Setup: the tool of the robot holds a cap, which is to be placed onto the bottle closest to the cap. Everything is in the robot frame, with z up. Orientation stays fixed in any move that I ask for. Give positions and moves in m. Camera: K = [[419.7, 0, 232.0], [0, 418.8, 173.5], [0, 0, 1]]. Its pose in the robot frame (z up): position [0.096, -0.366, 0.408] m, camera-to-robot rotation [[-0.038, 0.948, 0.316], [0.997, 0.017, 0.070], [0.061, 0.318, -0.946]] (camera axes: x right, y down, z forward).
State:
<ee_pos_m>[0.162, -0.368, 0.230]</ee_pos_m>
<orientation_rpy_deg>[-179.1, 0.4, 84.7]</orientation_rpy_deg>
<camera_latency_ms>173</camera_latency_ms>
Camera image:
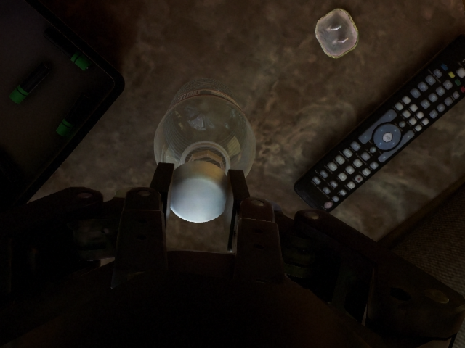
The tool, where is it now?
[0.162, -0.368, 0.230]
